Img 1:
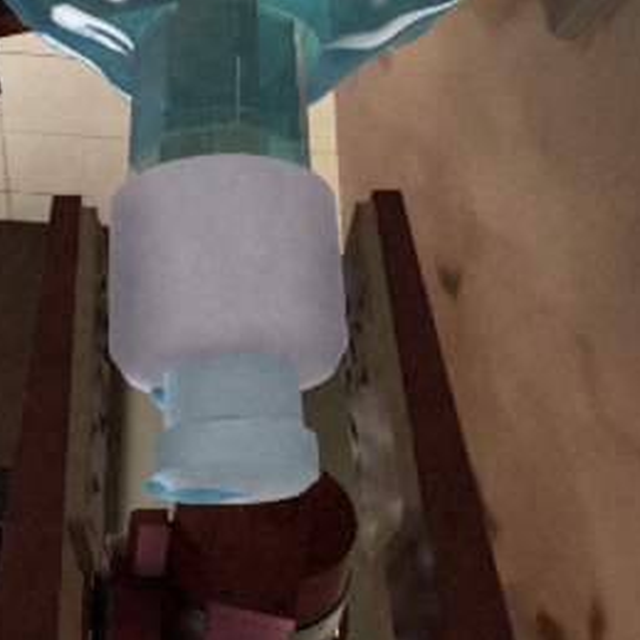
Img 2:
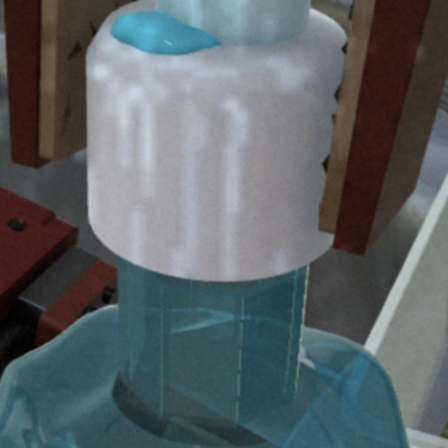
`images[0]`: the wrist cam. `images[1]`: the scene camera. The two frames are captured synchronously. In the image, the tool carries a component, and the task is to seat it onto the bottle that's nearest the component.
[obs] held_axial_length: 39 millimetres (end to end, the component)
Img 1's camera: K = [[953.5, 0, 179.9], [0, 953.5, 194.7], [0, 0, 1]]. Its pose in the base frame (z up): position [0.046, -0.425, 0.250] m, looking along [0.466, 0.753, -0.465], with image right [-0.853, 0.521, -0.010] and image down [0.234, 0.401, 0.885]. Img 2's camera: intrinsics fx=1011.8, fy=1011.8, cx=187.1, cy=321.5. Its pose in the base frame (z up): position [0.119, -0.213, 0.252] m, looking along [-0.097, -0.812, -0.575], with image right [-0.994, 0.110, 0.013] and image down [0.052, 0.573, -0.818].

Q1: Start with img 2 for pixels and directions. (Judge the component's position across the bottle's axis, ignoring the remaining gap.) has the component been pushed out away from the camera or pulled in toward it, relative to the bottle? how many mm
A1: pulled in toward the camera, 1.5 mm

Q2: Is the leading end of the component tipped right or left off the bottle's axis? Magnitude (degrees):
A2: left, 1.3 degrees
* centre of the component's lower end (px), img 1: (222, 210)
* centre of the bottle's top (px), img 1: (221, 170)
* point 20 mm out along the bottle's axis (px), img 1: (222, 305)
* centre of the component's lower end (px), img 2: (213, 212)
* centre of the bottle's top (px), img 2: (216, 244)
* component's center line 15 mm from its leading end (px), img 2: (220, 98)
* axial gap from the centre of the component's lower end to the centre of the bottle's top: 5.4 mm
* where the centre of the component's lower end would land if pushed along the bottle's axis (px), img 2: (212, 250)
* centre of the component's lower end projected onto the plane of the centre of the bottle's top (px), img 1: (222, 175)
